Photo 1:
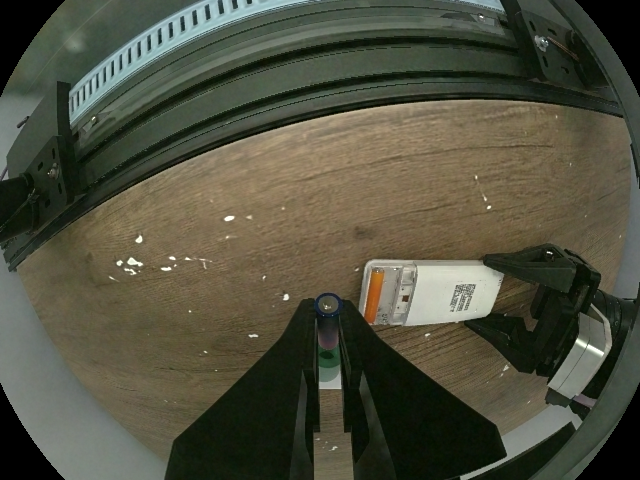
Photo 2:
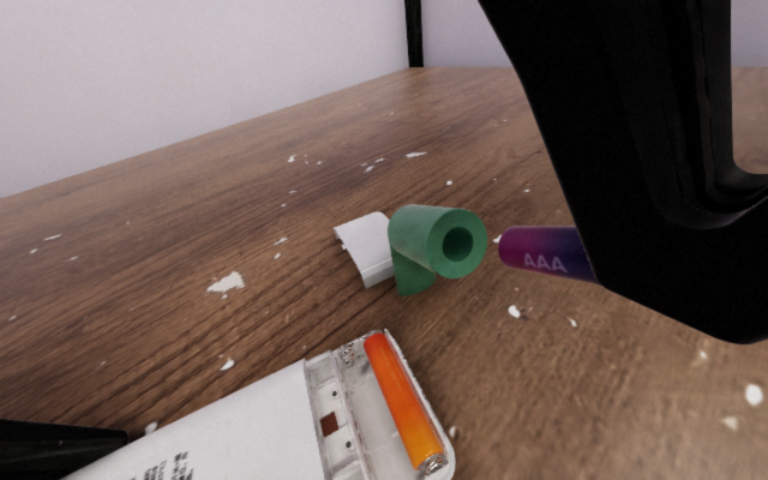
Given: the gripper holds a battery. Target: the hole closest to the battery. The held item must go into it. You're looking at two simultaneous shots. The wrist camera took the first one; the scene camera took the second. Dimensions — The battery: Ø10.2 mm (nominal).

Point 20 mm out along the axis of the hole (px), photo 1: (330, 337)
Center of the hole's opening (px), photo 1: (327, 350)
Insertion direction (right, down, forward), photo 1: [-0.04, 0.73, 0.68]
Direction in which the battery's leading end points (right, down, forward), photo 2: [-0.35, -0.05, 0.94]
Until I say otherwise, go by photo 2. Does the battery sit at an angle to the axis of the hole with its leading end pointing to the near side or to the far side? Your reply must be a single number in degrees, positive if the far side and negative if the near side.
0
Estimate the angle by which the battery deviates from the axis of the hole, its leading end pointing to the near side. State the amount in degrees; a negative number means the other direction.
0
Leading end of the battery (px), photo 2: (512, 247)
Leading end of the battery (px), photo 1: (328, 340)
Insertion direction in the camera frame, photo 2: [-0.31, -0.16, 0.94]
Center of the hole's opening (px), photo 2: (458, 244)
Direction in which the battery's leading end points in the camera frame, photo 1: [0.03, 0.67, 0.75]
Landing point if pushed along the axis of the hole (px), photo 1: (325, 355)
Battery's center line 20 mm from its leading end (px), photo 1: (328, 327)
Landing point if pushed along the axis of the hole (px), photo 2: (458, 233)
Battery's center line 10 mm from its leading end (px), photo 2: (551, 250)
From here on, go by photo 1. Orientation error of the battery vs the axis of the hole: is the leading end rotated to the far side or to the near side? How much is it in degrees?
6° to the far side
